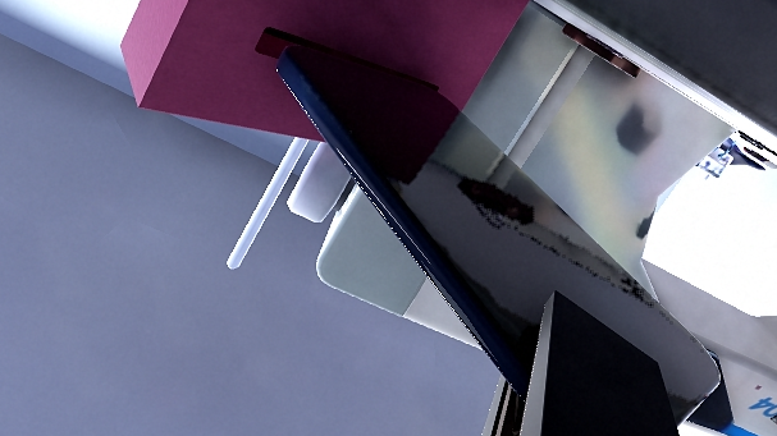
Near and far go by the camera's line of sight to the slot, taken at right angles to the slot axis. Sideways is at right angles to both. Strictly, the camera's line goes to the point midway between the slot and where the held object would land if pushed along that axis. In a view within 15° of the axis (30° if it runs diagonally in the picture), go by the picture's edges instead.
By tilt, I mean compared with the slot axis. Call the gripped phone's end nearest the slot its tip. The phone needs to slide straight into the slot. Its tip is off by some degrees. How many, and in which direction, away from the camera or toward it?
3 degrees, toward the camera.
